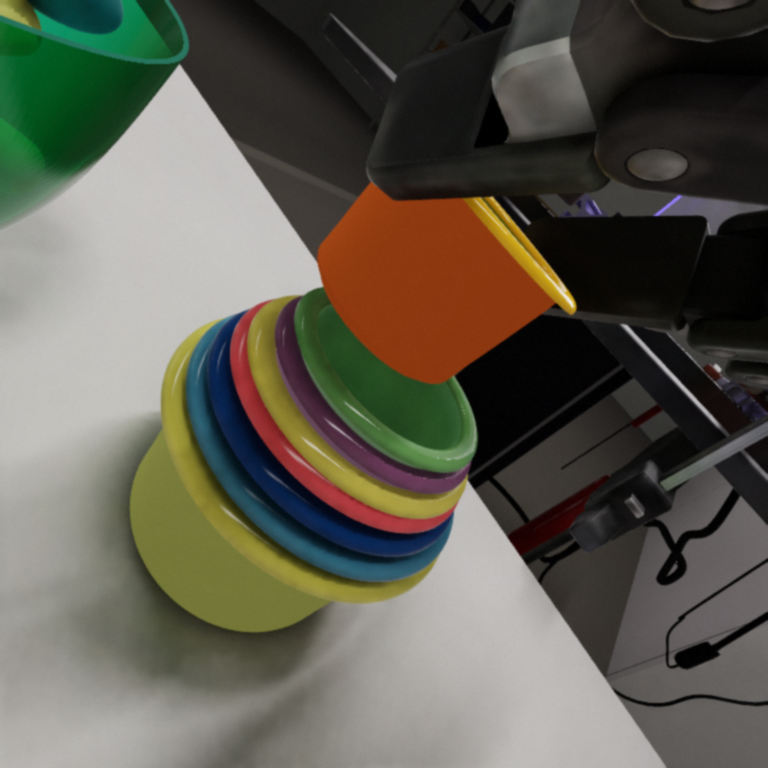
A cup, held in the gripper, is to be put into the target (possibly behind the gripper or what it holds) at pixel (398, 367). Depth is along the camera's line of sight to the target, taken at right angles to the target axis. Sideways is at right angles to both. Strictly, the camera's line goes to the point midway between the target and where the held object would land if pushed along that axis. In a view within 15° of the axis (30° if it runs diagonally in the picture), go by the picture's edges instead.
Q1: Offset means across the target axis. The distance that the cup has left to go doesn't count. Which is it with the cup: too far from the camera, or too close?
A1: Too far from the camera, 1 mm.
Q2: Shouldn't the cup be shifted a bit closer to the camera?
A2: Yes
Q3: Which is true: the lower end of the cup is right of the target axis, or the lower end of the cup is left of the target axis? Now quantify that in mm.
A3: left, 11 mm
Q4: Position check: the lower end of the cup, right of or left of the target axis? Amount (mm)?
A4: left, 11 mm
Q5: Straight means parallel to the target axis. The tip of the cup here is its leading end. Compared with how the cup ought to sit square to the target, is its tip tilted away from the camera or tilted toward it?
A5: Toward it
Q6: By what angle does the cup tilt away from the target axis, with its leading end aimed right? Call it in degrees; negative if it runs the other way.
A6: -4
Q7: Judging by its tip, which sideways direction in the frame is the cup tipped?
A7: Left
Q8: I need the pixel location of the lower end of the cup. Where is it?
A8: [381, 317]
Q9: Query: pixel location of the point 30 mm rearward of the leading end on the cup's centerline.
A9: [482, 223]
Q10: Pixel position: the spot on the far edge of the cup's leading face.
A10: [401, 301]
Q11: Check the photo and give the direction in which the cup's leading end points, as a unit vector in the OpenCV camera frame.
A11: [-0.69, 0.58, 0.43]
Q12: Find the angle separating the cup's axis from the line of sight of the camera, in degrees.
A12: 70°
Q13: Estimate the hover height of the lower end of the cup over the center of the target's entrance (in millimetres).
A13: 6 mm
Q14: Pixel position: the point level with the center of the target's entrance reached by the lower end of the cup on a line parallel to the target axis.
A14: [366, 333]
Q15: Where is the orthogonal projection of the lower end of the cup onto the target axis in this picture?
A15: [414, 351]
